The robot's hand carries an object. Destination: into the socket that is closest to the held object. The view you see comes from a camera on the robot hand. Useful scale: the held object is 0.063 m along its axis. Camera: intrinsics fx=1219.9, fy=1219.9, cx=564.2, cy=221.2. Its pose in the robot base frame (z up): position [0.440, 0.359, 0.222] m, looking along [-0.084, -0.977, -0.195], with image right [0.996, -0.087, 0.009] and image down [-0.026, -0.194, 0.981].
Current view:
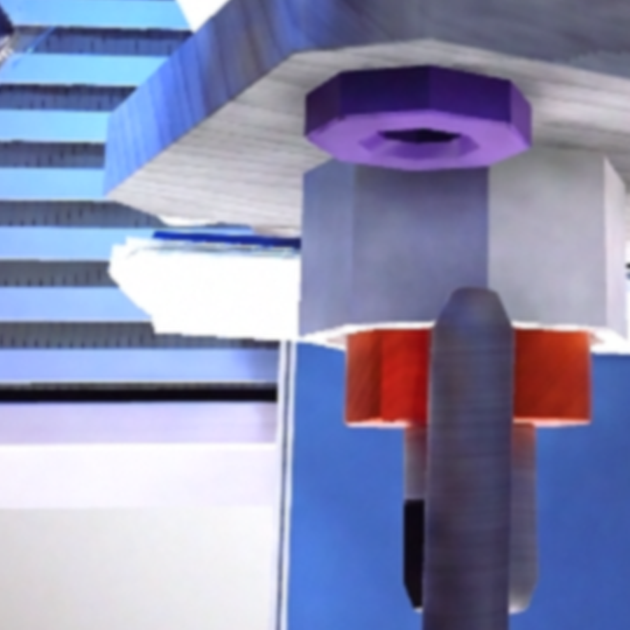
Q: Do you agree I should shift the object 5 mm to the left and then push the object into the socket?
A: Yes. It's already straight, so go ahead.
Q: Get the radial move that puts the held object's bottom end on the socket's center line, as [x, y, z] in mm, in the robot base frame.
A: [-4.7, 1.1, 0.0]
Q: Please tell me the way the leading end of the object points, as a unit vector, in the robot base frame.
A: [0.02, 0.00, -1.00]
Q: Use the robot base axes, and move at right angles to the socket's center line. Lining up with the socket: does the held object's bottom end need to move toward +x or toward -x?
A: -x
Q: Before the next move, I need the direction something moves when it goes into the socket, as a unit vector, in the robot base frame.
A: [0.00, 0.00, -1.00]
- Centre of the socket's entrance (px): (419, 144)
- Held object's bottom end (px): (474, 289)
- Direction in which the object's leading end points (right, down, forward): [0.01, -0.98, 0.19]
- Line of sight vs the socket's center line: 75°
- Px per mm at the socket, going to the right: 11.7
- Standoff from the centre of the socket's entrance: 13 mm
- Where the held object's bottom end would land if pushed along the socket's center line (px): (475, 146)
